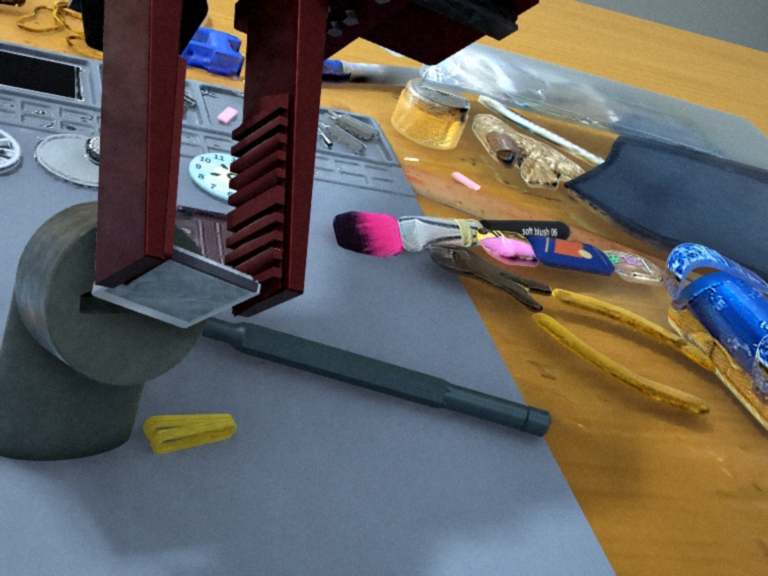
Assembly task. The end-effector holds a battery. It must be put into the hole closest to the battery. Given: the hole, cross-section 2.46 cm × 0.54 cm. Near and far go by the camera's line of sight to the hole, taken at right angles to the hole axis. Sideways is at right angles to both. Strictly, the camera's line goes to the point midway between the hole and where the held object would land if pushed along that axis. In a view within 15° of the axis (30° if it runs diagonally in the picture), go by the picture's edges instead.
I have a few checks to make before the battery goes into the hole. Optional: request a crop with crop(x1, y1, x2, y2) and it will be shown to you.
crop(40, 250, 270, 480)
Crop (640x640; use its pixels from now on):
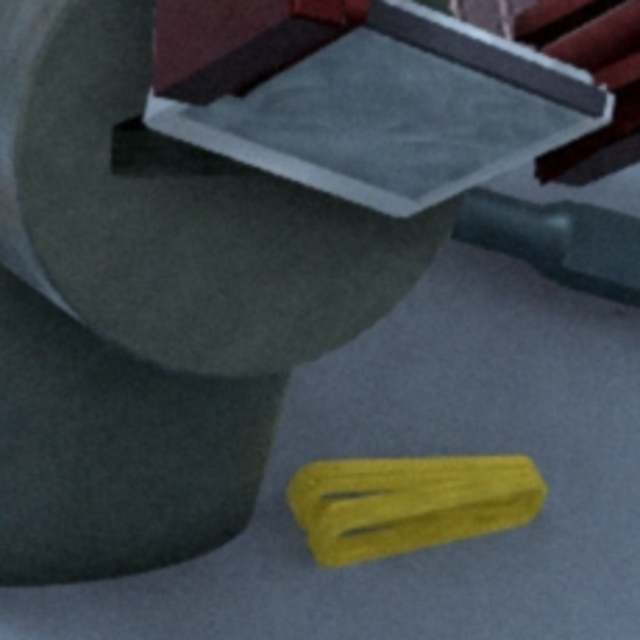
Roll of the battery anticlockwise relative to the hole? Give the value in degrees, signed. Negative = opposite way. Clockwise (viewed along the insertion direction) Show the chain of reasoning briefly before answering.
Across its leading end, its midline runs from x=275, y=173 to x=283, y=136
Matched to the hole, that would run from x=282, y=174 to x=276, y=135
So it's rolled about 21° clockwise
Answer: -21
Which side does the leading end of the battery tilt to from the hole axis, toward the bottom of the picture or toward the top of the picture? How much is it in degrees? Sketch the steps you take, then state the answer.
Leading end at x=279, y=154
30 mm back along its center line: x=474, y=52
If it were straight, that would be at x=443, y=242
The difference has a component of 182.1 px toward the top of the picture
At about 13.99 px/mm, that's 182.1 / 13.99 = 13.0 mm
Its rear end leans asin(13.0 / 30) = 26° that way, so its leading end points toward the bottom of the picture
Answer: down, 26°
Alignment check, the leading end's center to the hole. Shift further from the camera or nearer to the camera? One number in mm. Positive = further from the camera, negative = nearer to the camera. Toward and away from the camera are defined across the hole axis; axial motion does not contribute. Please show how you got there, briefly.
Leading end at x=279, y=154, hole at x=259, y=142
Gap along the axis ≈ 7.5 mm
Pushed straight in, it lands at x=243, y=135
Its miss has a component of 17.5 px nearer to the camera
Scale that way ≈ 11.36 px/mm
Offset = 17.5 / 11.36 = 1.5 mm
Answer: +1.5
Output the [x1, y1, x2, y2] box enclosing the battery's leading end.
[140, 87, 411, 219]
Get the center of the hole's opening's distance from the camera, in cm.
26.4 cm
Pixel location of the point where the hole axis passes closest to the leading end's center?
x=295, y=161
